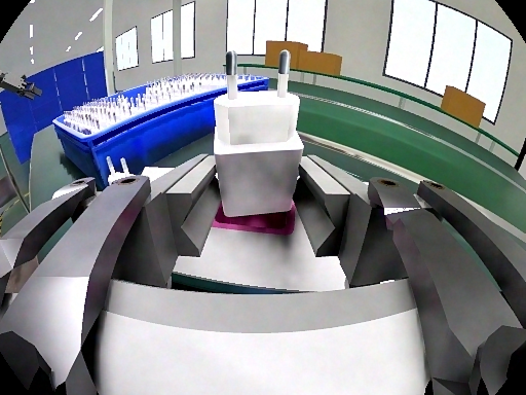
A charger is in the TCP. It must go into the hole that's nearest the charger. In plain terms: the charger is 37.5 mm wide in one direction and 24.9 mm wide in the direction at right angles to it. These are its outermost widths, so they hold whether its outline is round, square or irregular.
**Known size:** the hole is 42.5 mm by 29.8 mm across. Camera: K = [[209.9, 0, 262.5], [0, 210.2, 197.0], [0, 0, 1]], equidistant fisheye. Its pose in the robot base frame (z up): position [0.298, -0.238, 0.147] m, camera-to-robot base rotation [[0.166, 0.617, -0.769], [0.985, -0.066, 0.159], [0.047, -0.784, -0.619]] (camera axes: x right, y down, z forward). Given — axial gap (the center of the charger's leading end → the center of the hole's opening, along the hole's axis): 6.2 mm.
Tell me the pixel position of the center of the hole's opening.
(252, 203)
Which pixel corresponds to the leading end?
(255, 197)
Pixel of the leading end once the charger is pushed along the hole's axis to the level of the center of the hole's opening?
(256, 203)
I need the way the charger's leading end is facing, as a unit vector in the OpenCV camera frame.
[-0.03, 0.65, 0.76]
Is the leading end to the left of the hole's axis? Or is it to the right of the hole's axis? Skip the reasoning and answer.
right
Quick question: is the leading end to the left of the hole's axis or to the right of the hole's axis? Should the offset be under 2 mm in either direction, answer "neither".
right
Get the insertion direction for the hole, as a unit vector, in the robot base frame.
[-0.31, 0.14, -0.94]
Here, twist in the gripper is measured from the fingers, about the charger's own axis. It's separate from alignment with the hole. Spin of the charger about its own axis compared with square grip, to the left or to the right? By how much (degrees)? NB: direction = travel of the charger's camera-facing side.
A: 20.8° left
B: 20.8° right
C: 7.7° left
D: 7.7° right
D
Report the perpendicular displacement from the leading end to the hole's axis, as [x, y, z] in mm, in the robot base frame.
[-0.2, -2.6, -0.3]
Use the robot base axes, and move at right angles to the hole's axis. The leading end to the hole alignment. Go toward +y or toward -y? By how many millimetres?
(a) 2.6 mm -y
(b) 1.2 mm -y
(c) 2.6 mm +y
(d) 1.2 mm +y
a
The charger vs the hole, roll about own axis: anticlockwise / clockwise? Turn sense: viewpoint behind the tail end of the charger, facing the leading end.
anticlockwise
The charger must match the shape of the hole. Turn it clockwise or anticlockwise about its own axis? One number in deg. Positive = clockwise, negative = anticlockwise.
16.0
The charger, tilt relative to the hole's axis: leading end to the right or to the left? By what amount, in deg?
5.5° left
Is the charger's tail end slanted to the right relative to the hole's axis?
yes
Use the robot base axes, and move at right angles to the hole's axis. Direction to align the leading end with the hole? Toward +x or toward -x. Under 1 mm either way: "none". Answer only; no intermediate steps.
none
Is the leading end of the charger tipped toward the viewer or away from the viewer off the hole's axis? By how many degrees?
7.4° toward
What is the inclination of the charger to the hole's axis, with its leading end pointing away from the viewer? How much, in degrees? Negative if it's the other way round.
-7.4
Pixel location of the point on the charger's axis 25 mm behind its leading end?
(256, 164)
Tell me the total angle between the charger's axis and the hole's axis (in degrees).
9.2
